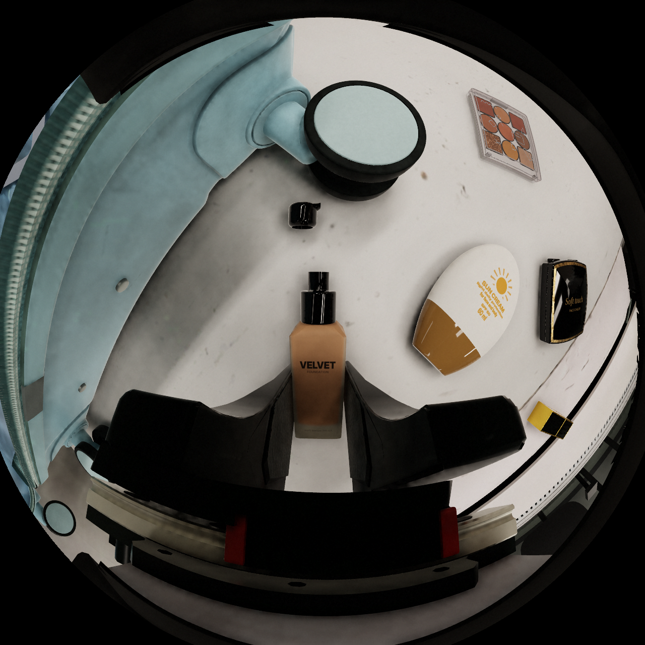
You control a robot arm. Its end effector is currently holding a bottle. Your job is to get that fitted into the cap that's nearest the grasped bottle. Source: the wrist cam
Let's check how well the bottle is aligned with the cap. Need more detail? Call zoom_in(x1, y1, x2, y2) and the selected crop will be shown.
zoom_in(260, 210, 420, 370)
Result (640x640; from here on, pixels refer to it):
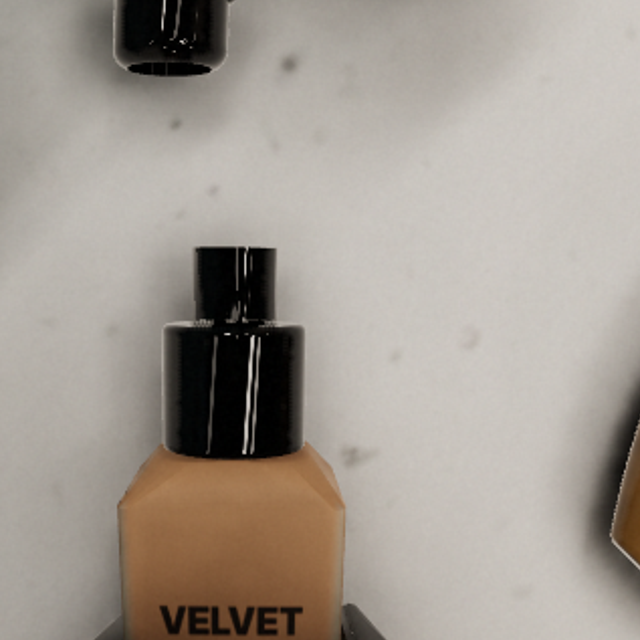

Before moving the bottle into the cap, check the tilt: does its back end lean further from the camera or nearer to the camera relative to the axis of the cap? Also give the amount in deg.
nearer, 2°

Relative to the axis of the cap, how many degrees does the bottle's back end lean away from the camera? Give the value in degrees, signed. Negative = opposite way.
-2

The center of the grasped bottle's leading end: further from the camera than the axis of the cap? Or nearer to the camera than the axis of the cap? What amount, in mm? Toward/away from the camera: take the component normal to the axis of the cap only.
further, 1 mm

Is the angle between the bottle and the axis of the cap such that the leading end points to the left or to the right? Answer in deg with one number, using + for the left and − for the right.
+1

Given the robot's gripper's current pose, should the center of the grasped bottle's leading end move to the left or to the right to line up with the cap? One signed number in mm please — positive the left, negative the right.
+9

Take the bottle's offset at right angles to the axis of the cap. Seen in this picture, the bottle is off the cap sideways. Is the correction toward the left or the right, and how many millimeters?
Toward the left, 9 mm

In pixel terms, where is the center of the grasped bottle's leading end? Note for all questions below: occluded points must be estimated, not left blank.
(234, 247)

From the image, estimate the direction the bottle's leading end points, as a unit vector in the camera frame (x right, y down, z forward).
[0.00, -0.98, -0.19]

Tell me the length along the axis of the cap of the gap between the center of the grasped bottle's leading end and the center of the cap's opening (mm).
24 mm

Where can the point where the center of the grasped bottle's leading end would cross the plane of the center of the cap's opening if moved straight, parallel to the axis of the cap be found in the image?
(239, 72)

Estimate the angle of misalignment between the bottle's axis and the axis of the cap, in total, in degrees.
2°
